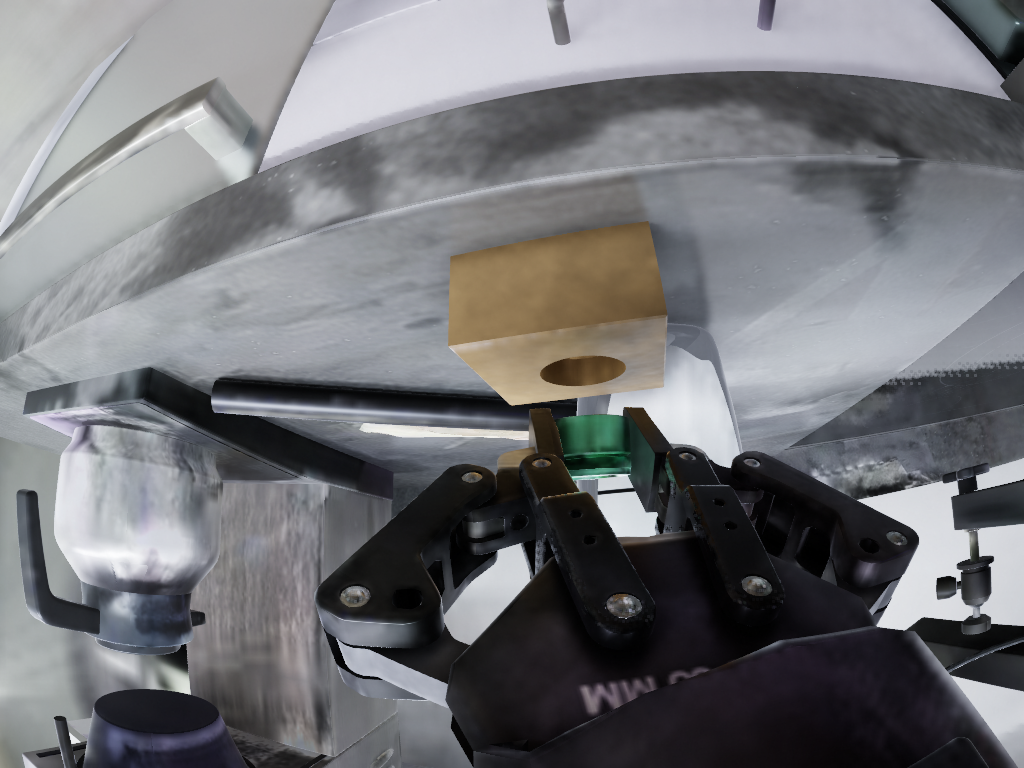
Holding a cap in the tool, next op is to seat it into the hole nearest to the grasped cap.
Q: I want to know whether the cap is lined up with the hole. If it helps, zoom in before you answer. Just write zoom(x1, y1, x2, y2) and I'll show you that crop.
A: zoom(460, 340, 650, 530)
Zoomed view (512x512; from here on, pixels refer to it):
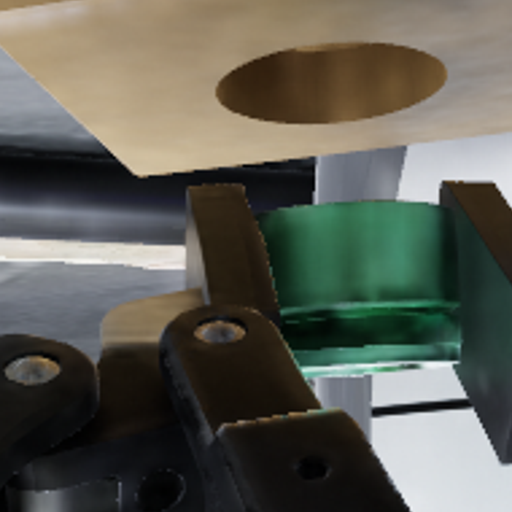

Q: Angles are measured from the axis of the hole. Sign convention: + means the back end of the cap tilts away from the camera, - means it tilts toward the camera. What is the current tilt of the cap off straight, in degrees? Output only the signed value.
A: +4.4

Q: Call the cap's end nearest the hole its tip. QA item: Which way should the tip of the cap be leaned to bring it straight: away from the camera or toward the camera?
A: The tip should be leaned 4.4° away from the camera.

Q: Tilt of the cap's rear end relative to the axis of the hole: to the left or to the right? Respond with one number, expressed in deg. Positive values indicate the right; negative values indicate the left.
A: -0.8

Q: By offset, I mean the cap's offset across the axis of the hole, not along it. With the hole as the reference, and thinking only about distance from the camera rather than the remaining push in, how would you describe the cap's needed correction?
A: Further from the camera

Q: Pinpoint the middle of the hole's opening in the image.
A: (331, 86)

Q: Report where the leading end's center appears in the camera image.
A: (342, 220)

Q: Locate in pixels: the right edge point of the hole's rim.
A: (447, 76)

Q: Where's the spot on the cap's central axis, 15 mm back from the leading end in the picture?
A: (349, 333)

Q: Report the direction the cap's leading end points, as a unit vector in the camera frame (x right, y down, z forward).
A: [-0.03, -0.97, 0.25]

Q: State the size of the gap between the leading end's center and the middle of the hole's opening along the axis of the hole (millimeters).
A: 20.8 mm

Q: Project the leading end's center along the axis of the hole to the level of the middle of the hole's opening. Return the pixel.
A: (329, 74)

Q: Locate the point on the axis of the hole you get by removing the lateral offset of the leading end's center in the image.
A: (343, 229)
